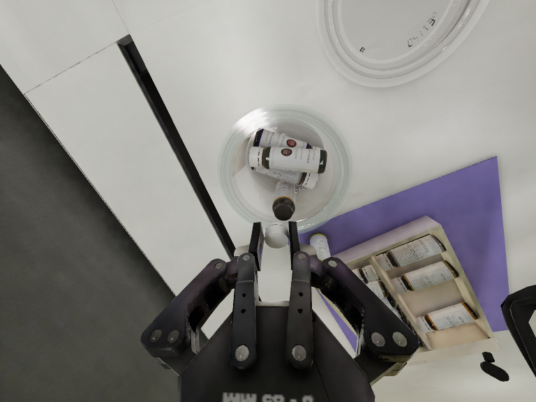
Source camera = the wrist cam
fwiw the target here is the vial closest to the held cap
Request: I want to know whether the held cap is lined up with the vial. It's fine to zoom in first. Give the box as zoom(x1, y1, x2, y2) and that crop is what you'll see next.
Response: zoom(220, 180, 320, 280)
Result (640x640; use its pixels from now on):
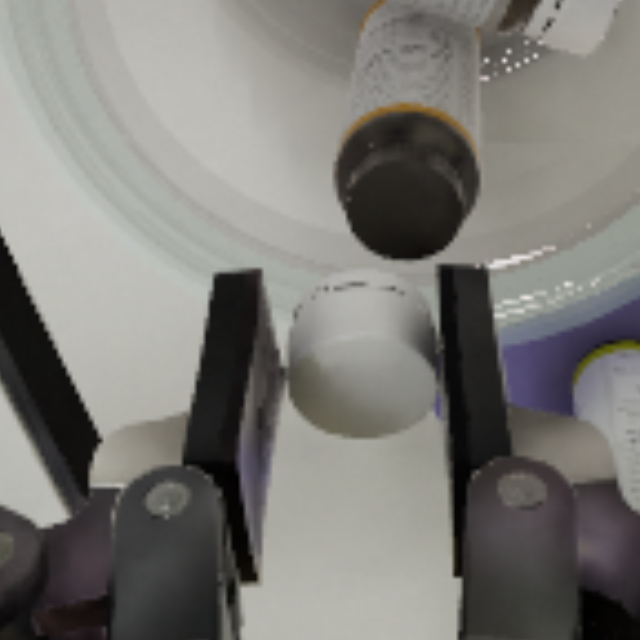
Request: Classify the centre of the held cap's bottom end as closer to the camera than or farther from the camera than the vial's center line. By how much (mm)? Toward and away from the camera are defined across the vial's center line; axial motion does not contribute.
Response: farther, 9.2 mm
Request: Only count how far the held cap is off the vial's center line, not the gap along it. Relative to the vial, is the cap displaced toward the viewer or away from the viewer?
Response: Away from the viewer
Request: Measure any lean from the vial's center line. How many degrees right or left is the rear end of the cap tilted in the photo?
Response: 5.4° right.
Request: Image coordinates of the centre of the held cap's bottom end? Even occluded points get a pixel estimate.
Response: (362, 320)
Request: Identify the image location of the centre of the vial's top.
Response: (403, 212)
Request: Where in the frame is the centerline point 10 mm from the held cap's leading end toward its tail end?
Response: (362, 371)
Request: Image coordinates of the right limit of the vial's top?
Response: (462, 219)
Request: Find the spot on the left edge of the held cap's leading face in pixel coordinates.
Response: (292, 316)
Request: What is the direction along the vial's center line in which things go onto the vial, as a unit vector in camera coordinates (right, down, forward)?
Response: [0.12, -0.46, 0.88]
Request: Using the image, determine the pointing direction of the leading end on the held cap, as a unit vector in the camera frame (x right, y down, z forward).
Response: [0.03, -0.59, 0.81]
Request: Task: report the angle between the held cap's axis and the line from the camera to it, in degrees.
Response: 44.8°
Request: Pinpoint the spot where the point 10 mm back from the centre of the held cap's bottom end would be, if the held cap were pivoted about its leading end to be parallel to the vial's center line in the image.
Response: (357, 362)
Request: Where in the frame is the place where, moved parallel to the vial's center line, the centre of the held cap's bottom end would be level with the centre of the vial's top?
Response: (370, 258)
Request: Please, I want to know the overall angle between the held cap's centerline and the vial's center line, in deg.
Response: 10.2°
